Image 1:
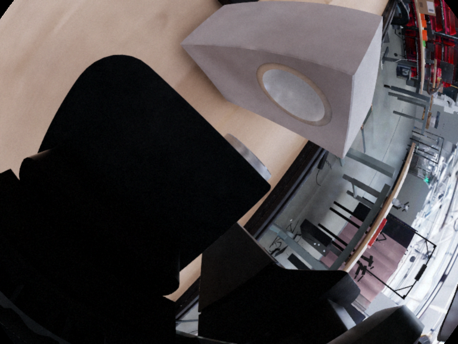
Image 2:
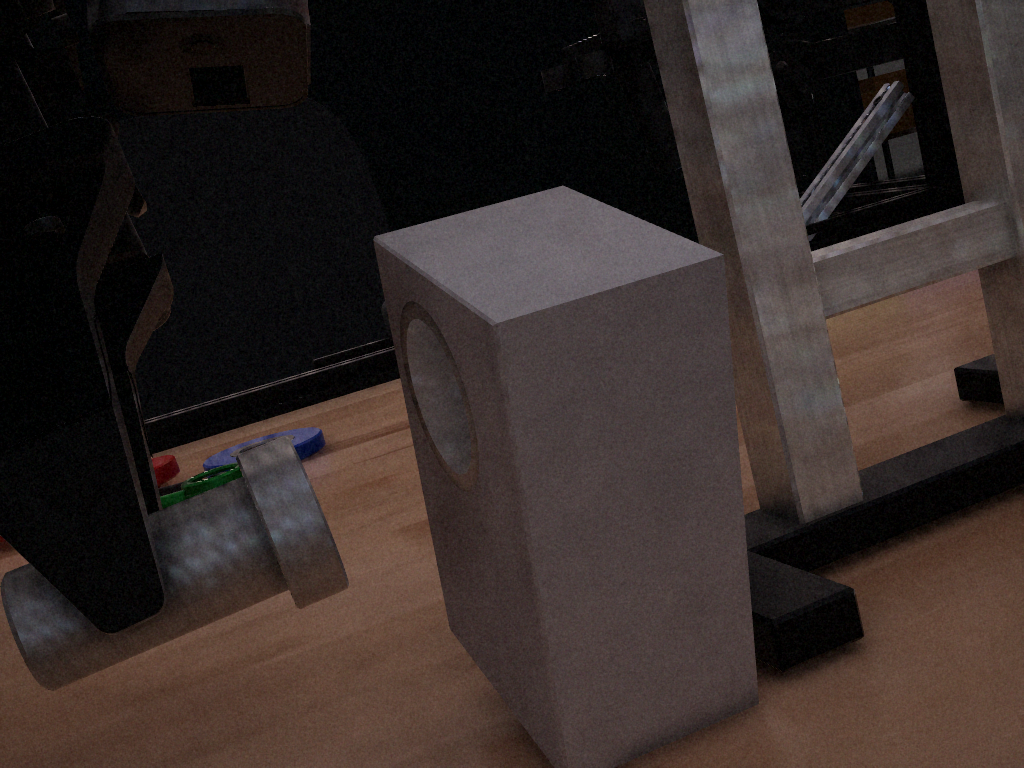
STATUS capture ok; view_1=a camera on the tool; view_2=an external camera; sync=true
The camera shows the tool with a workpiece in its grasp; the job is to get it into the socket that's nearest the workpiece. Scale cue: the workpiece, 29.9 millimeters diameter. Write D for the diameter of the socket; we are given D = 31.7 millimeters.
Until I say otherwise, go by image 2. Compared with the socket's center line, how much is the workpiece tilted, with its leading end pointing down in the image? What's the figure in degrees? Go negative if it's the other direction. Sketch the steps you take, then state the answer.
Leading end at (318, 511)
50 mm back along its center line: (47, 624)
If it were straight, that would be at (37, 606)
The difference has a component of 21.5 px down in the image
At about 5.85 px/mm, that's 21.5 / 5.85 = 3.7 mm
Its back end leans asin(3.7 / 50) = 4° that way, so its leading end points up in the image
So: -4
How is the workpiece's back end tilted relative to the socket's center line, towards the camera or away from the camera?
away
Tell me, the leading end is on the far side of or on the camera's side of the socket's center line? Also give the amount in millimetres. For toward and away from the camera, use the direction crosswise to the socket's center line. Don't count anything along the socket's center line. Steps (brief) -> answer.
Image 2: leading end at (318, 511), socket at (437, 397)
Image 1: leading end at (249, 154), socket at (292, 96)
Let g be the gap along the axis, d the offset away from image 2's camera, and s the offset downward in image 2
s ≈ 13.4 mm
In image 2 it looks 26.9 mm out along the axis: 0.96 g + 0.27 d - 0.01 s = 26.9
In image 1 it looks 0.0 mm across the axis (right is positive): -0.85 d - 0.52 s = 0.0
Solving: g = 30.5 mm, d = -8.2 mm
So: camera's side, 8.2 mm
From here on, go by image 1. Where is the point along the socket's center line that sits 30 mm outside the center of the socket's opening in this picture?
(252, 150)
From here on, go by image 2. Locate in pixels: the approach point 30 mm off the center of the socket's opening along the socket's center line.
(291, 443)
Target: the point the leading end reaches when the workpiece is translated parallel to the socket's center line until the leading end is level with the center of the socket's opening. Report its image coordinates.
(470, 459)
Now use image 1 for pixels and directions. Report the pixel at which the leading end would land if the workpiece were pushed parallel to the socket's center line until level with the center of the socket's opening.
(284, 108)
